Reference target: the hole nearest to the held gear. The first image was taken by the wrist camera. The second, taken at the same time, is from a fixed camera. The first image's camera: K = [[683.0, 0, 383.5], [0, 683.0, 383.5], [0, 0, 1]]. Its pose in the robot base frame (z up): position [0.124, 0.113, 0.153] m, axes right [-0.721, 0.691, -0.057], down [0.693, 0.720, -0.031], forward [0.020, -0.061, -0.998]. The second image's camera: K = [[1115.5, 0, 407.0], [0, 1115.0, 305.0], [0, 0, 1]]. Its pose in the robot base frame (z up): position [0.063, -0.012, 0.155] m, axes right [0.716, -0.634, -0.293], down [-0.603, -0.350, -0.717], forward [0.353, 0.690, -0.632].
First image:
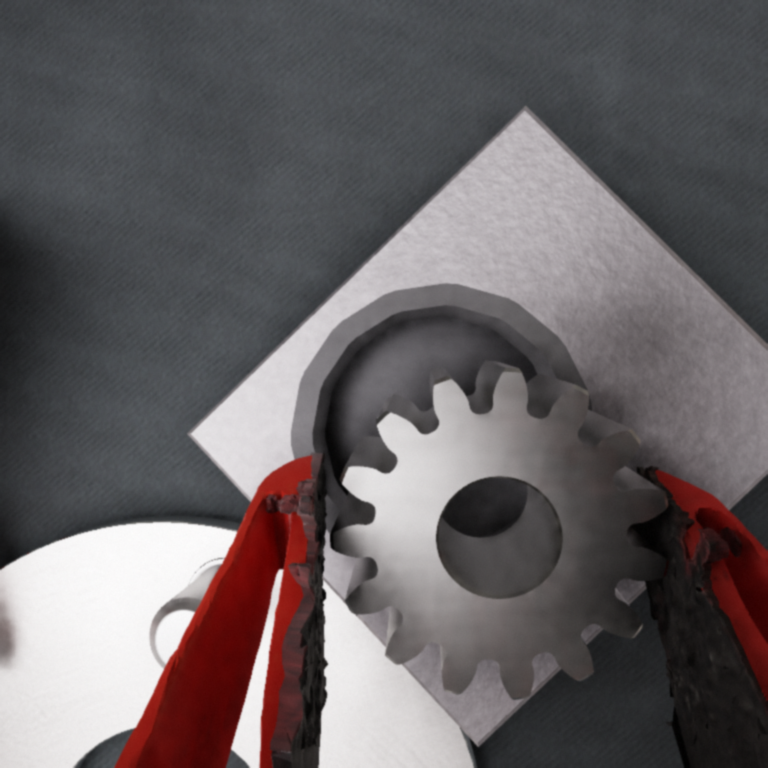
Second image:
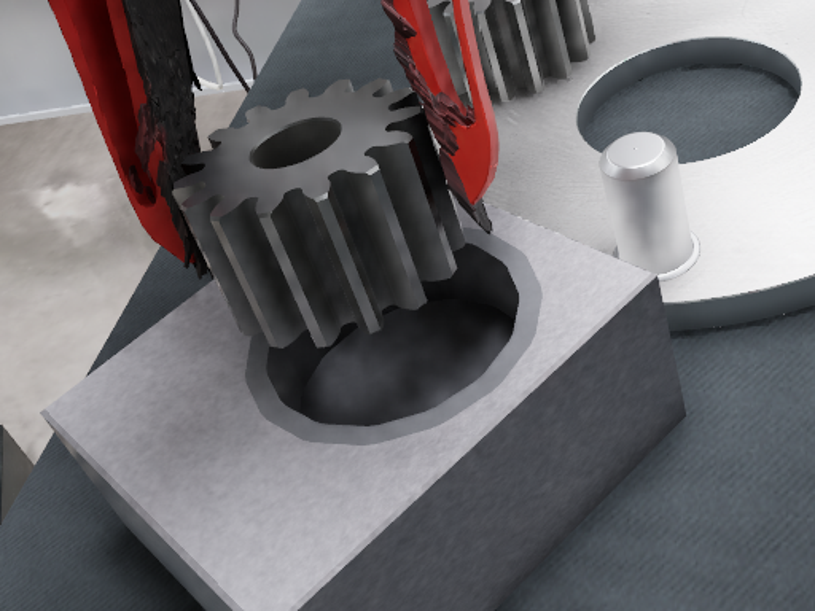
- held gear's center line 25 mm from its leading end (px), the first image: (498, 536)
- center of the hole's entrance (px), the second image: (389, 325)
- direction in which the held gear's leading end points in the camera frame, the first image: [0.05, -0.07, 1.00]

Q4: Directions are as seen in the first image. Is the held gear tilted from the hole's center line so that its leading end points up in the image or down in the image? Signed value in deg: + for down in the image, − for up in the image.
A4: -6

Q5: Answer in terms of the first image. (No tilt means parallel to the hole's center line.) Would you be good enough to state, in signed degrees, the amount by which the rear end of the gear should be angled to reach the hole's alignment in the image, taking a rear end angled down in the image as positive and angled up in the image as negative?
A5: -6°
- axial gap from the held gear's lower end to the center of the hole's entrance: 6 mm
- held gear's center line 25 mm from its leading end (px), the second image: (296, 145)
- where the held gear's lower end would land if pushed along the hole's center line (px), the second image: (358, 296)
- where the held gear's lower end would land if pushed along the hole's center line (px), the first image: (477, 486)
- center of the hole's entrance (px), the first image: (440, 434)
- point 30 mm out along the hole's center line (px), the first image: (447, 444)
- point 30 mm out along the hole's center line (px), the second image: (329, 185)
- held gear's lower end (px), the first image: (480, 491)
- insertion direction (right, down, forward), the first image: [0.06, 0.03, 1.00]
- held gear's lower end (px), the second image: (347, 270)

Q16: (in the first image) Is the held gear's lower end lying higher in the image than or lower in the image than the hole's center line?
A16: lower

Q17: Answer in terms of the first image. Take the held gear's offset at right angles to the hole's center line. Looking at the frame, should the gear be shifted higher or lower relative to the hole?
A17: Higher

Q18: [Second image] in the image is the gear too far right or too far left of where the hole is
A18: too far left

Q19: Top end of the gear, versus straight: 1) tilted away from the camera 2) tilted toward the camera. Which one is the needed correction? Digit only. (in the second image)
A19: 2

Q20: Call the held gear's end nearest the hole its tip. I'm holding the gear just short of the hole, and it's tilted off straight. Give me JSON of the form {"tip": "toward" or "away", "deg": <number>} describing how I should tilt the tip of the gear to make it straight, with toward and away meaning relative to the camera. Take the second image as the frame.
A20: {"tip": "away", "deg": 6}
